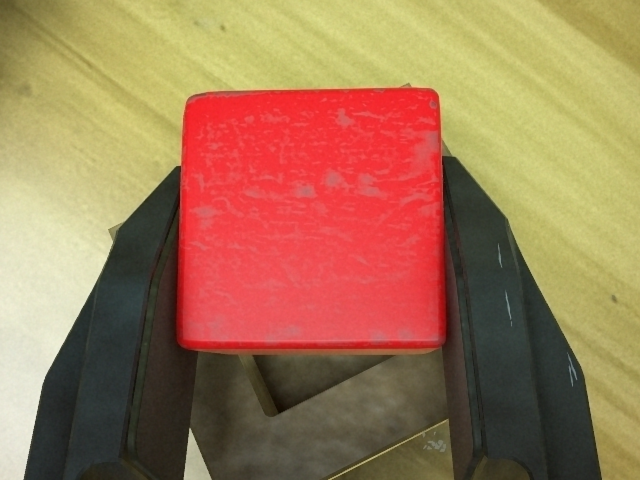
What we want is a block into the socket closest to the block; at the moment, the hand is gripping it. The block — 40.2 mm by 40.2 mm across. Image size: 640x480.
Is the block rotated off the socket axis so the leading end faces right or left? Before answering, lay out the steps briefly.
Leading end at [325, 254]
30 mm back along its center line: [314, 226]
If it were straight, that would be at [309, 208]
The difference has a component of 5.3 px right
At about 6.08 px/mm, that's 5.3 / 6.08 = 0.9 mm
Its tail end leans asin(0.9 / 30) = 2° that way, so its leading end points left
So: left
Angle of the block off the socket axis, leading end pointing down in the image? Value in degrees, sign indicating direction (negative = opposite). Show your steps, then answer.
Leading end at [325, 254]
30 mm back along its center line: [314, 226]
If it were straight, that would be at [309, 208]
The difference has a component of 18.1 px down in the image
At about 5.83 px/mm, that's 18.1 / 5.83 = 3.1 mm
Its tail end leans asin(3.1 / 30) = 6° that way, so its leading end points up in the image
So: -6
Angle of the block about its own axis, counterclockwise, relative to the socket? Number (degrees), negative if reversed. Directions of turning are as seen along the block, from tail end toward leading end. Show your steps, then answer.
Across its leading end, its midline runs from [226, 255] to [425, 253]
Matched to the socket, that would run from [236, 299] to [413, 210]
So it's rolled about 26° clockwise
So: -26
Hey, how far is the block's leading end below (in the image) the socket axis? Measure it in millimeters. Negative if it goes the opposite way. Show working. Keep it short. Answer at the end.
Leading end at [325, 254], socket at [315, 284]
Gap along the axis ≈ 6.6 mm
Pushed straight in, it lands at [328, 262]
Its miss has a component of 21.6 px up in the image
Scale that way ≈ 4.64 px/mm
Offset = 21.6 / 4.64 = 4.7 mm
So: -4.7
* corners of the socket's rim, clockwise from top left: [188, 243], [359, 159], [450, 327], [267, 420]
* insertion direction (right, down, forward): [0.10, 0.27, 0.96]
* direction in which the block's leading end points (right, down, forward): [0.07, 0.17, 0.98]
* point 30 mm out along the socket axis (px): [297, 246]
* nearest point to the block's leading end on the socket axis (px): [311, 277]
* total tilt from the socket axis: 6°
